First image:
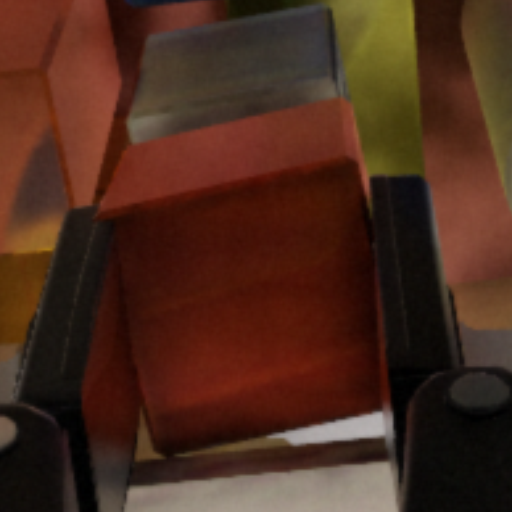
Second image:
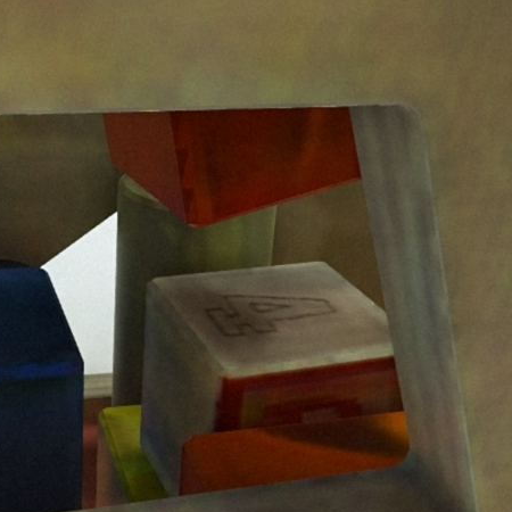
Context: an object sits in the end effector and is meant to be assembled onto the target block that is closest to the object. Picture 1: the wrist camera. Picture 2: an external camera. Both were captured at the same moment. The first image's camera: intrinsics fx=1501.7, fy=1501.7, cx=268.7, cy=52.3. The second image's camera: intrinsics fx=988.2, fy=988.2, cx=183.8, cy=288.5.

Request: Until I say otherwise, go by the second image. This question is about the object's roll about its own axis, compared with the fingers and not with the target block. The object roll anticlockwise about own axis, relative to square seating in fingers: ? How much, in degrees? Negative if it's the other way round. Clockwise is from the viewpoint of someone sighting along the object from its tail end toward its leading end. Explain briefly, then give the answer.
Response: Across its leading end, its midline runs from (146, 196) to (348, 138)
Square in the fingers, that would run from (141, 190) to (356, 142)
So it's rolled about 9° anticlockwise
Answer: 9

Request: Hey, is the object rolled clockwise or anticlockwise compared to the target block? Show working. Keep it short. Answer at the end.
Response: Across its leading end, its midline runs from (146, 196) to (348, 138)
Matched to the target block, that would run from (145, 194) to (350, 139)
So it's rolled about 2° anticlockwise
Answer: anticlockwise

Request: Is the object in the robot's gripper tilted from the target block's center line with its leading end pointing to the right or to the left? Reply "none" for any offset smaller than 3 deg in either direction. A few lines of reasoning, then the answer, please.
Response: Leading end at (250, 166)
10 mm back along its center line: (241, 90)
If it were straight, that would be at (257, 89)
The difference has a component of 15.6 px to the left
At about 8.03 px/mm, that's 15.6 / 8.03 = 1.9 mm
Its tail end leans asin(1.9 / 10) = 11° that way, so its leading end points to the right
Answer: right

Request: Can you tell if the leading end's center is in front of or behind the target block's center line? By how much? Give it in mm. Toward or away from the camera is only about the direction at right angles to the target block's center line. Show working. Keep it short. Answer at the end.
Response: The second image: leading end at (250, 166), target block at (242, 313)
The first image: leading end at (261, 228), target block at (242, 155)
Let g be the gap along the axis, d the offset away from the second image's camera, and s the offset to the right in the second image
s ≈ -0.7 mm
In the second image it looks 19.0 mm out along the axis: 0.9 g + 0.43 d = 19.0
In the first image it looks 2.9 mm across the axis (right is positive): 0.98 d - 0.18 s = 2.9
Solving: g = 19.8 mm, d = 2.8 mm
Answer: behind, 2.8 mm

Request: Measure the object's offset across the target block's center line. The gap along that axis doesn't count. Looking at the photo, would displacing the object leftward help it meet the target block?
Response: No

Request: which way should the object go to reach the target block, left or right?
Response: right

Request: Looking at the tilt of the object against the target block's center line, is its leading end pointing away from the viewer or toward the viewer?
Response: away
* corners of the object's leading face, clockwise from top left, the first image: (119, 145), (348, 92), (400, 309), (177, 358)
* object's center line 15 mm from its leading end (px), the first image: (257, 269)
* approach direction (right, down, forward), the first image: [0.01, -0.40, 0.92]
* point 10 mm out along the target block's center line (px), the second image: (249, 244)
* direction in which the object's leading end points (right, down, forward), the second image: [0.14, 0.88, 0.45]
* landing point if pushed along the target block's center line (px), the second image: (238, 304)
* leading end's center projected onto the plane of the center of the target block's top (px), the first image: (263, 156)

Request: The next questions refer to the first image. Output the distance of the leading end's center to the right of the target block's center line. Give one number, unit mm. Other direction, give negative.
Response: 2.9

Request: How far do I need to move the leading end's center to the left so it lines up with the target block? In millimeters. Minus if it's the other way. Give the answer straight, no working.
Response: 2.9

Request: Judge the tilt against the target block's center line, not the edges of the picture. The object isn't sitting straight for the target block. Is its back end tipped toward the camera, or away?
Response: Toward

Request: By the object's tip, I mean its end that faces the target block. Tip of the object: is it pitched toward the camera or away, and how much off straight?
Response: Away, 12°
